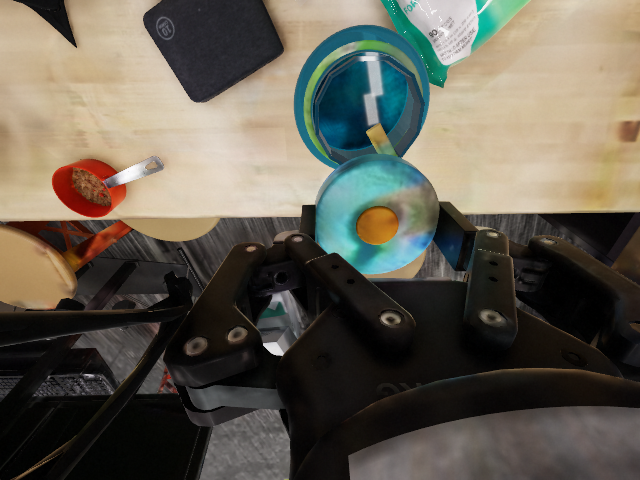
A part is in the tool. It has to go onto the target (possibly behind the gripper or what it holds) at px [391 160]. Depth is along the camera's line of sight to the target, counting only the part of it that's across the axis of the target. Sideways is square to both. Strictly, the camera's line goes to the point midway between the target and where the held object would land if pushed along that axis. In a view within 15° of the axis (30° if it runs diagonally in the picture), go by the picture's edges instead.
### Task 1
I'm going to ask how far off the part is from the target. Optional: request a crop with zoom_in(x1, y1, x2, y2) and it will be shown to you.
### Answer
zoom_in(280, 100, 490, 310)
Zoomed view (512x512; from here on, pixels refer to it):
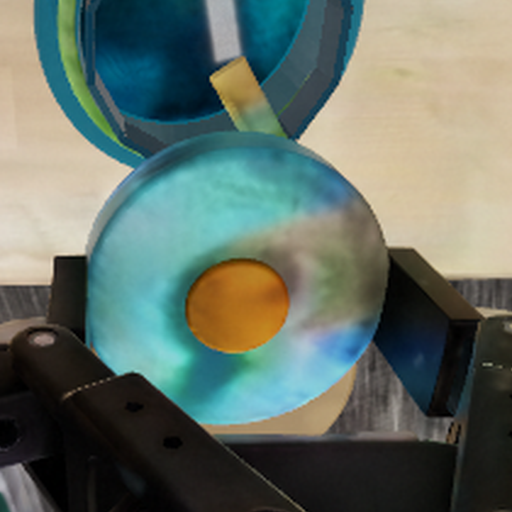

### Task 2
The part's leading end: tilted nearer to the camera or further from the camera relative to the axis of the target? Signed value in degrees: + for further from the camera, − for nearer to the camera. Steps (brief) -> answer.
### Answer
Leading end at (224, 274)
20 mm back along its center line: (239, 309)
If it were straight, that would be at (237, 317)
The difference has a component of 6.4 px nearer to the camera
At about 3.84 px/mm, that's 6.4 / 3.84 = 1.7 mm
Its tail end leans asin(1.7 / 20) = 5° that way, so its leading end points further from the camera
Final answer: +5

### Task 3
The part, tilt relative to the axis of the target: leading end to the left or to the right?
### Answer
left

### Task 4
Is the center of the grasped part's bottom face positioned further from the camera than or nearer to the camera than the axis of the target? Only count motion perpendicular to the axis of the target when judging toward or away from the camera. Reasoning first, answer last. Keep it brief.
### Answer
Leading end at (224, 274), target at (271, 148)
Gap along the axis ≈ 17.2 mm
Pushed straight on, it lands at (214, 243)
Its miss has a component of 61.2 px further from the camera
Scale that way ≈ 3.6 px/mm
Offset = 61.2 / 3.6 = 17.0 mm
Final answer: further

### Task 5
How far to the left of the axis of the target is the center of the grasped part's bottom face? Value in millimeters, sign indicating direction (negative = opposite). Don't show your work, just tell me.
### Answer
+22.1

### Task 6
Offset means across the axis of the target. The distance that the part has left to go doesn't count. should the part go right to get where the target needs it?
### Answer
yes

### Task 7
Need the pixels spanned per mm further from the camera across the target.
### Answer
3.8

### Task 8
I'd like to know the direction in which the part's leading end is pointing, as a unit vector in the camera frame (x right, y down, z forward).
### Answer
[-0.01, -0.47, 0.88]

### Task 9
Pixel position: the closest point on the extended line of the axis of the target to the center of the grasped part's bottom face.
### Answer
(286, 173)
